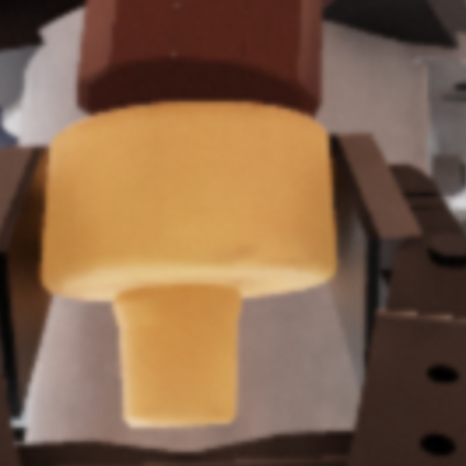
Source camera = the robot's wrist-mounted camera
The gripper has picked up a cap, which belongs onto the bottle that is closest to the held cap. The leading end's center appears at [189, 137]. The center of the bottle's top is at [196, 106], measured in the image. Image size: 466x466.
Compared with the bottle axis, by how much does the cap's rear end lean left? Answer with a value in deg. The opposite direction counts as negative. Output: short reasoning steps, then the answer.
Leading end at [189, 137]
30 mm back along its center line: [197, 352]
If it were straight, that would be at [174, 349]
The difference has a component of 23.4 px right
At about 7.44 px/mm, that's 23.4 / 7.44 = 3.1 mm
Its rear end leans asin(3.1 / 30) = 6° that way, so its leading end points left
Answer: -6
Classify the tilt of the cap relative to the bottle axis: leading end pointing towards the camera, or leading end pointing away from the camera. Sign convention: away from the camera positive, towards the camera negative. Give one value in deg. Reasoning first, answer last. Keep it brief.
If it were straight, the cap would be seen about 70° from end-on
It's seen about 76° from end-on
Its rear end leans 76 - 70 = 6° away from the camera, so its leading end points towards the camera
Answer: -6
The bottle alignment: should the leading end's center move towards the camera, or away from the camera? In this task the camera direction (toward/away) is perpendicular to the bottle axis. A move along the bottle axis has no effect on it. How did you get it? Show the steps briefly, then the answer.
Leading end at [189, 137], bottle at [196, 106]
Gap along the axis ≈ 3.5 mm
Pushed straight on, it lands at [190, 114]
Its miss has a component of 8.6 px away from the camera
Scale that way ≈ 2.49 px/mm
Offset = 8.6 / 2.49 = 3.5 mm
Answer: Towards
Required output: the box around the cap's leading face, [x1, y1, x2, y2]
[50, 97, 326, 168]
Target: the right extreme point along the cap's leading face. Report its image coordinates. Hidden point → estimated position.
[325, 132]
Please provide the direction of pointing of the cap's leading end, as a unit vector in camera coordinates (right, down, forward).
[-0.04, -0.95, 0.32]
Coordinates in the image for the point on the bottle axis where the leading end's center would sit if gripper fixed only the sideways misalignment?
[194, 129]
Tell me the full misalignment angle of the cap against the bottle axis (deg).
8
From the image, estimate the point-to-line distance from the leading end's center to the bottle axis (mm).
3.5
